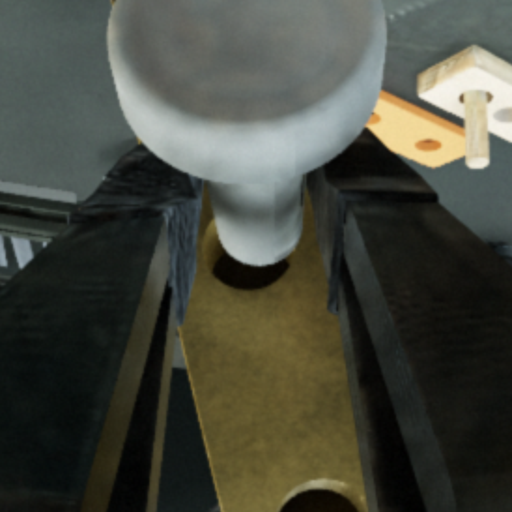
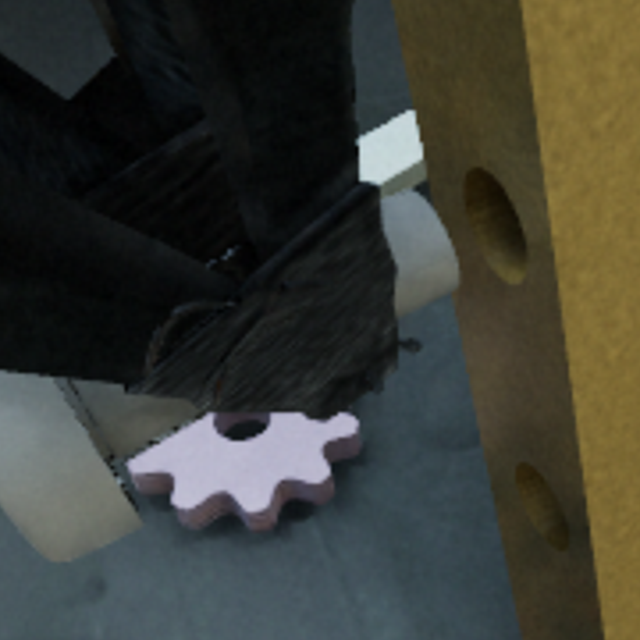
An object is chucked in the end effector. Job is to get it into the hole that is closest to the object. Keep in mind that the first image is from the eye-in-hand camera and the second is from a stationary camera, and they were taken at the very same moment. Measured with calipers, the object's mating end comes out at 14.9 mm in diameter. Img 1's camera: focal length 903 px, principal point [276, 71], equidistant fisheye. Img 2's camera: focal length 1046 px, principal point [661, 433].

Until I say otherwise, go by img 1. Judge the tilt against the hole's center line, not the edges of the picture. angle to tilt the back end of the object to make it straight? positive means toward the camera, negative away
+4°
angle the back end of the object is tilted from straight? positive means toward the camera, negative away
-4°
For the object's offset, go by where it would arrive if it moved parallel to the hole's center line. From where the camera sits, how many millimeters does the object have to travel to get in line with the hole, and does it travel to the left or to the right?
2 mm, to the left
